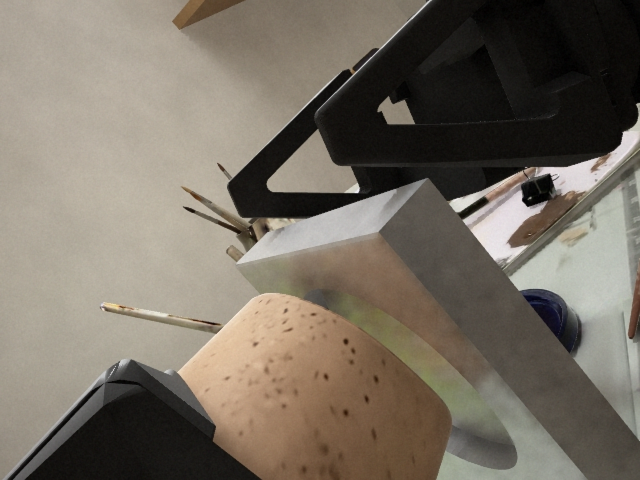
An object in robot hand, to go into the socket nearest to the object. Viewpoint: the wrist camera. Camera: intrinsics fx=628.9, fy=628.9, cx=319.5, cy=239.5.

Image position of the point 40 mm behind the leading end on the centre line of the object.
(280, 468)
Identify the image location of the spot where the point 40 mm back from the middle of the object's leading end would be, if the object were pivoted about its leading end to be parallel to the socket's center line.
(266, 457)
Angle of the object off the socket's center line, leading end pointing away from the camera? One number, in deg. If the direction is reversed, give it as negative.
+1
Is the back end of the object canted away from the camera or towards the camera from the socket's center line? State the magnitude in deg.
Towards, 1°
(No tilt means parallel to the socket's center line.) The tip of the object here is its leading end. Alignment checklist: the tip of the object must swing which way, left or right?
right
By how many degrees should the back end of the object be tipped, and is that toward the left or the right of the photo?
8°, toward the left.
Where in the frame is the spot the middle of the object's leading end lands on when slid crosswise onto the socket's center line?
(386, 396)
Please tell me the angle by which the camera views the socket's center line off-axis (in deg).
73°
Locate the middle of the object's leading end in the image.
(347, 362)
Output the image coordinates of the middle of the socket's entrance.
(399, 380)
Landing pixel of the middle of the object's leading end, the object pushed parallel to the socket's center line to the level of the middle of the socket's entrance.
(360, 346)
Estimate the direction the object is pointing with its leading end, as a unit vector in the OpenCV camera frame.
[0.53, -0.74, 0.41]
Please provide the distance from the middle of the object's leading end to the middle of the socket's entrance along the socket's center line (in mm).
7.1 mm
